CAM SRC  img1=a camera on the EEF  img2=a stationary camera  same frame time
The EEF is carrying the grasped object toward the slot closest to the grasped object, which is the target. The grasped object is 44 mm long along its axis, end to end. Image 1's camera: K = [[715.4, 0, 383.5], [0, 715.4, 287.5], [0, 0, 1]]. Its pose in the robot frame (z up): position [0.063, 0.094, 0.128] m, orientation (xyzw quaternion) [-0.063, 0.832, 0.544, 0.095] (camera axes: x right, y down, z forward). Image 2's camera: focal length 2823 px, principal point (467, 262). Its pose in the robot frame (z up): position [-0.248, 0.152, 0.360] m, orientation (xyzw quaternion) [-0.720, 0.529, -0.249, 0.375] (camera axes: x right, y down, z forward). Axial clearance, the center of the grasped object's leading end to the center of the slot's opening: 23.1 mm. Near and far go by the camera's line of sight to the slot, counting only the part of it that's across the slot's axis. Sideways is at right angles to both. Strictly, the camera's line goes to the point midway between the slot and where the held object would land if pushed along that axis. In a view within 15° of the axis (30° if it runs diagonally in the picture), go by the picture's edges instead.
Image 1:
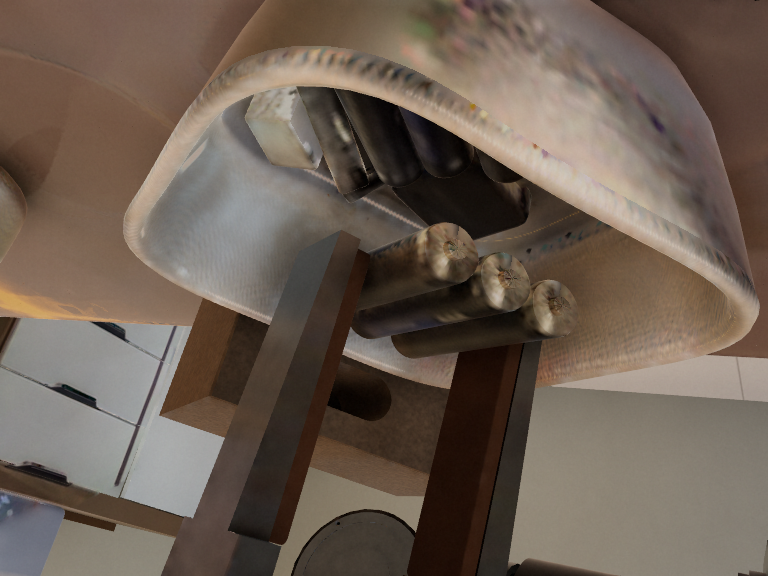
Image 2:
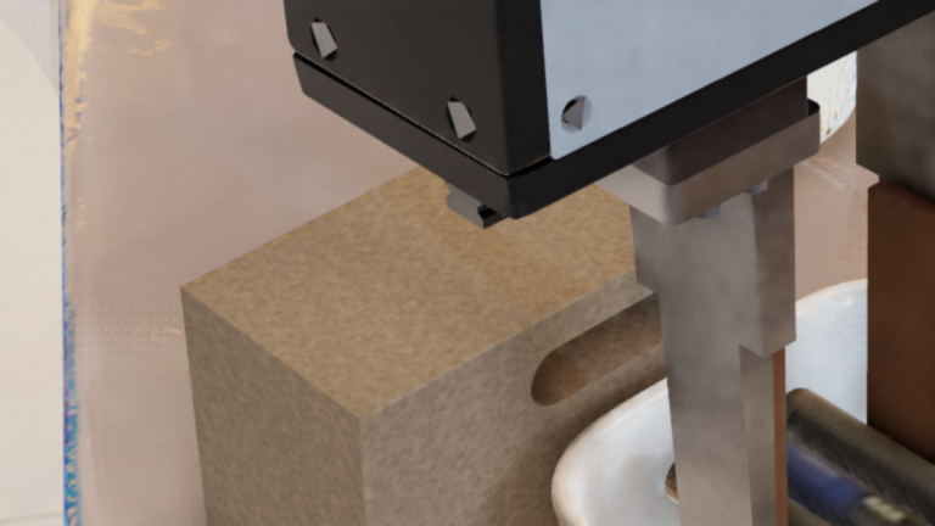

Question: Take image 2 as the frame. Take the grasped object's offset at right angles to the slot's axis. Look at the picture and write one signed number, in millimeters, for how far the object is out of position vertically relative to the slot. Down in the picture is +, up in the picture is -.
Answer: +1.6 mm
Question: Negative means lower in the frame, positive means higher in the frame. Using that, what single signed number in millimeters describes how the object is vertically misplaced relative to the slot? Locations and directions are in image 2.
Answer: -1.6 mm
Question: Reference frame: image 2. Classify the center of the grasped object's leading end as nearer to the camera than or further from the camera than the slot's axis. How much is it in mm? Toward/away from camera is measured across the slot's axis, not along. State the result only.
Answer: Further, 10.3 mm
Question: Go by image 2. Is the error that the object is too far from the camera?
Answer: Yes
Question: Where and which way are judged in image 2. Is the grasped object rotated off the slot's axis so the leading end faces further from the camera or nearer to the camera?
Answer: Further
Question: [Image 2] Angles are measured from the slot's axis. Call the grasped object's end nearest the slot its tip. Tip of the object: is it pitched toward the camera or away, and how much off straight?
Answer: Away, 5°
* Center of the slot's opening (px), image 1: (330, 381)
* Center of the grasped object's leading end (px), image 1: (367, 316)
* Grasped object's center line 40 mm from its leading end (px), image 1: (493, 284)
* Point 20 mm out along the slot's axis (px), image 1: (372, 368)
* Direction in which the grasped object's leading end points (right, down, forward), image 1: [-0.51, 0.16, 0.84]
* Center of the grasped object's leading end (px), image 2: (738, 441)
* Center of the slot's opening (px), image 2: (609, 345)
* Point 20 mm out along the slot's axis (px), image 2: (699, 404)
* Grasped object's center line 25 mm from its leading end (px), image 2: (854, 514)
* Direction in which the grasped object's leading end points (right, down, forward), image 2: [-0.62, -0.39, 0.68]
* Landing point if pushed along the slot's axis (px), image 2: (635, 374)
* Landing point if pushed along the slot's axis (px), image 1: (319, 337)
